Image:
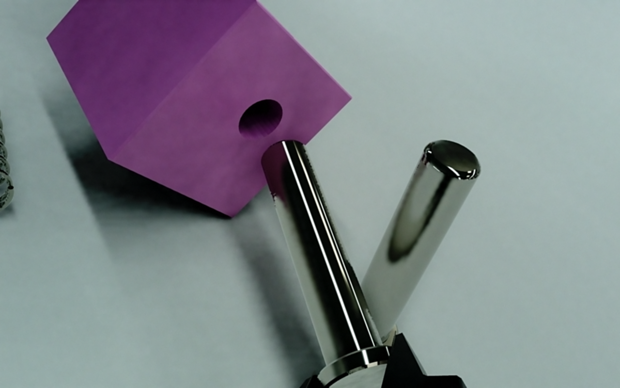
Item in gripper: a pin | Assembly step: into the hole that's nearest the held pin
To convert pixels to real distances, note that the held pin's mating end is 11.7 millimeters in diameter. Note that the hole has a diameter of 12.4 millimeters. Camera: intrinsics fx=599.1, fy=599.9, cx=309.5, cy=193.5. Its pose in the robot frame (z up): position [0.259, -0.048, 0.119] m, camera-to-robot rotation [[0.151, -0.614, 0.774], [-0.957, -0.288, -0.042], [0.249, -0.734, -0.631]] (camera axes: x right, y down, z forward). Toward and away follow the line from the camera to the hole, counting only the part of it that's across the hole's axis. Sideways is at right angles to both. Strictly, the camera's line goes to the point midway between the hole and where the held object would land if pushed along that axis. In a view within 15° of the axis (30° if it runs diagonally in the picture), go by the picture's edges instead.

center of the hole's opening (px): (260, 120)
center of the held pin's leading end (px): (283, 153)
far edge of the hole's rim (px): (271, 133)
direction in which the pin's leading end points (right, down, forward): [-0.29, -0.78, 0.56]
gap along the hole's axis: 1.10 cm
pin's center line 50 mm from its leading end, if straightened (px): (405, 310)
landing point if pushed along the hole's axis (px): (262, 126)
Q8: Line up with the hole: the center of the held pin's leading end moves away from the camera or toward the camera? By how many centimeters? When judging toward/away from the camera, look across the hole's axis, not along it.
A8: toward, 0.23 cm
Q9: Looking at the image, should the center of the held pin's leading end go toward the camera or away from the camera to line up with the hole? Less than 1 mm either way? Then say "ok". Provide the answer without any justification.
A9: toward
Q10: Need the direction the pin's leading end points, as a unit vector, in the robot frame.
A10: [0.87, 0.48, 0.15]
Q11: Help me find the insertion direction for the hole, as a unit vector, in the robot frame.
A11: [0.76, 0.65, 0.00]
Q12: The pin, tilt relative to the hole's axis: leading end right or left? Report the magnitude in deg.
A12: right, 14 degrees
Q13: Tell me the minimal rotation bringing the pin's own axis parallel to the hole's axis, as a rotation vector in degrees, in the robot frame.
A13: [-6, 6, 12]
